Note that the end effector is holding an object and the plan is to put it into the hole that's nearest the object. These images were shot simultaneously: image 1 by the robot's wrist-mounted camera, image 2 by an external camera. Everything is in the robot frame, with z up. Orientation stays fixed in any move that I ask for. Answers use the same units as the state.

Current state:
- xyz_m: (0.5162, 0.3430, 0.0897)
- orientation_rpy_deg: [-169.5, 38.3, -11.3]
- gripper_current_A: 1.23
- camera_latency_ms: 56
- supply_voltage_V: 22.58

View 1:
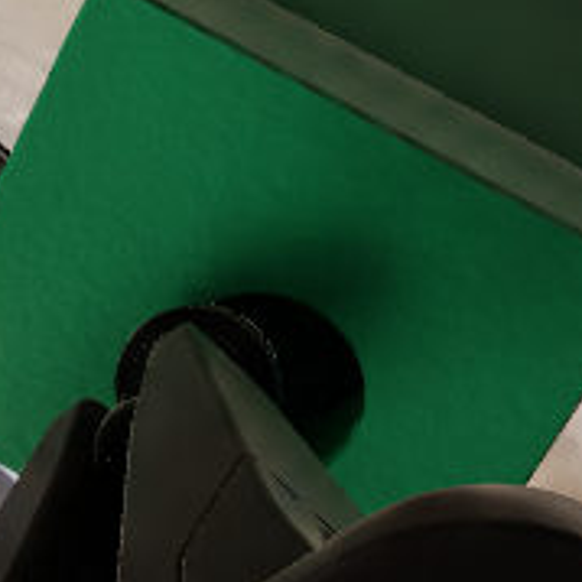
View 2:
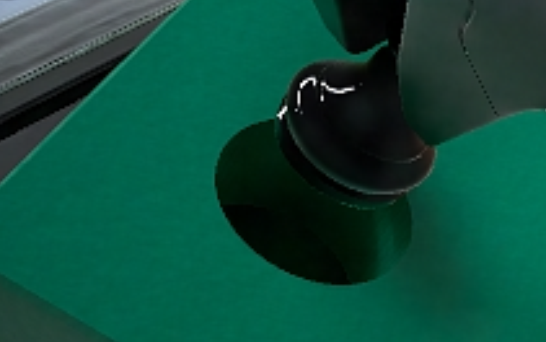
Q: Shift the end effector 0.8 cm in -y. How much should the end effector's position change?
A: (0.0000, -0.0080, 0.0000)
